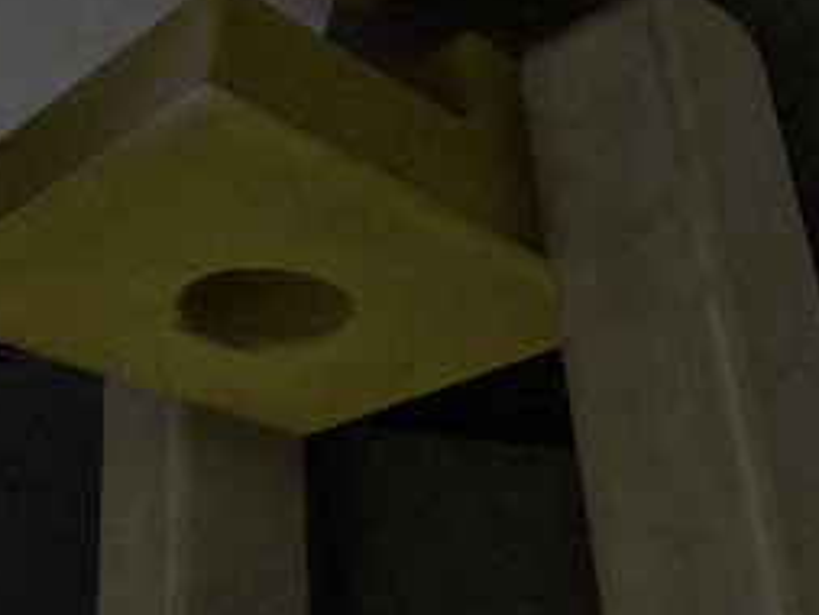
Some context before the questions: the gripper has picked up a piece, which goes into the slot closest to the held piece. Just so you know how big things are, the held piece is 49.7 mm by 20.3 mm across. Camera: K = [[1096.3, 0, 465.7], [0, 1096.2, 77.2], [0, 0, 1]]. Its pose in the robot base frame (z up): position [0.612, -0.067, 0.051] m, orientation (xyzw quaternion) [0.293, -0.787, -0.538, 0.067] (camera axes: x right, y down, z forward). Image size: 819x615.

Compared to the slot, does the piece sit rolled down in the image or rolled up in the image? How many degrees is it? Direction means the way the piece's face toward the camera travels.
17.3° up
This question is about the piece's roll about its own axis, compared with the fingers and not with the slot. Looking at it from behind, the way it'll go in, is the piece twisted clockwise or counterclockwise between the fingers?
counterclockwise
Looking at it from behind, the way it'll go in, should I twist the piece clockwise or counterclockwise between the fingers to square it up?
clockwise
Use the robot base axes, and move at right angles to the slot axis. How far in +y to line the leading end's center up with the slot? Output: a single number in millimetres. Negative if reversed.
0.8
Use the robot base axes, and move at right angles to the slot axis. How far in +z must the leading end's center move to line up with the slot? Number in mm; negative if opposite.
2.4
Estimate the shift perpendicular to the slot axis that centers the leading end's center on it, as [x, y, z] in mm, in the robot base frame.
[0.2, 0.8, 2.4]
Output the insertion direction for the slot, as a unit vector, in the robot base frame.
[-0.97, 0.24, 0.00]
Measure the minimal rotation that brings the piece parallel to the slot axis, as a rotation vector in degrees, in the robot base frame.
[0, 0, -1]
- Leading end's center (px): (456, 296)
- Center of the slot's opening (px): (519, 349)
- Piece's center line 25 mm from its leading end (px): (282, 216)
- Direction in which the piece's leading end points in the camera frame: [0.68, 0.43, 0.59]
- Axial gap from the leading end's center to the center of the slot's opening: 12.5 mm
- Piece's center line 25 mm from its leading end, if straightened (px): (284, 215)
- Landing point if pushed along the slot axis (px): (528, 329)
